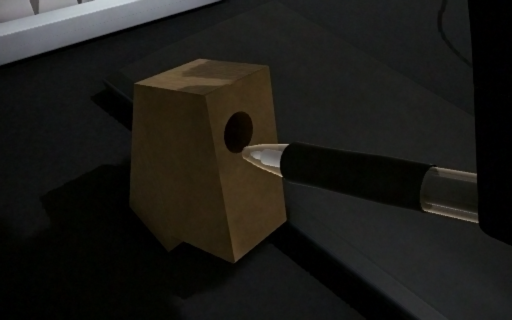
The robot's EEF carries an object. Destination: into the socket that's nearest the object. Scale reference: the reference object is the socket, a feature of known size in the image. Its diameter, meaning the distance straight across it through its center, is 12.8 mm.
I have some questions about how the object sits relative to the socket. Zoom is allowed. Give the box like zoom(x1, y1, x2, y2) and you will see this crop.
zoom(160, 10, 380, 230)
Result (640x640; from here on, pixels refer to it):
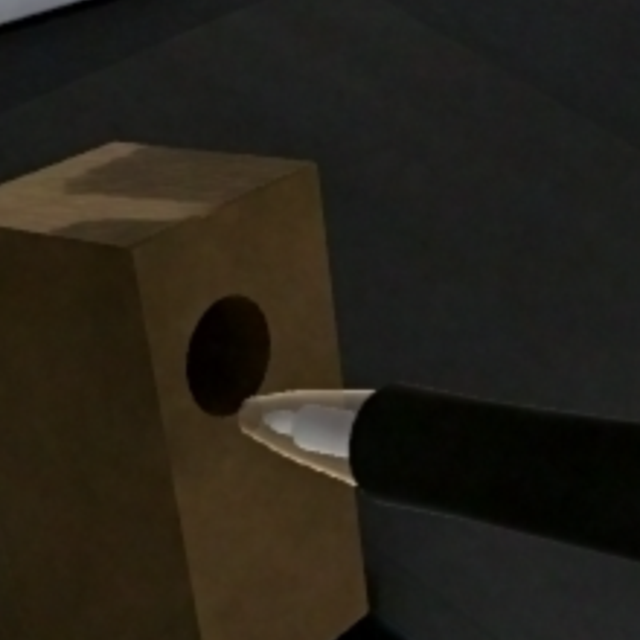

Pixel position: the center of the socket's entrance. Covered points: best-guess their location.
(229, 356)

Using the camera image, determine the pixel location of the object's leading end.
(250, 415)

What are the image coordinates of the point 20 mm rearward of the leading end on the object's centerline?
(409, 446)

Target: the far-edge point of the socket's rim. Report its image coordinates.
(268, 366)

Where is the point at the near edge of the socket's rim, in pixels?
(188, 345)

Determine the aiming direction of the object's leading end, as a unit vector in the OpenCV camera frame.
[-0.74, -0.15, 0.66]

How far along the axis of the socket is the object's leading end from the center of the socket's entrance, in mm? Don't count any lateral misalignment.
6.0 mm

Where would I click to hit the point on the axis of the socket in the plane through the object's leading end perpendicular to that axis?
(273, 366)

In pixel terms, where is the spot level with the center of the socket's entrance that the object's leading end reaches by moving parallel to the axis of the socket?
(206, 404)

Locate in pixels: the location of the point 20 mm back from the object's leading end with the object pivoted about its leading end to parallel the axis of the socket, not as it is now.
(413, 456)

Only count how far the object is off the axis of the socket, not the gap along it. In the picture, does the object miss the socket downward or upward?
It misses downward in the picture.

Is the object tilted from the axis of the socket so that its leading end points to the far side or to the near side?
Far side

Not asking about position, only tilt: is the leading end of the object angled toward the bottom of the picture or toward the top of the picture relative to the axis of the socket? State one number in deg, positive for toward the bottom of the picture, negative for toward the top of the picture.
2.4

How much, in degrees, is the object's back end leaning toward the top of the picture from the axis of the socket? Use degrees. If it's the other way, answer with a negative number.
2.4

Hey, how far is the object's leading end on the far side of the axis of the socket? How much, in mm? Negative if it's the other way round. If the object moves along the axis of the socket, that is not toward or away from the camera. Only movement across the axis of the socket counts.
-1.8
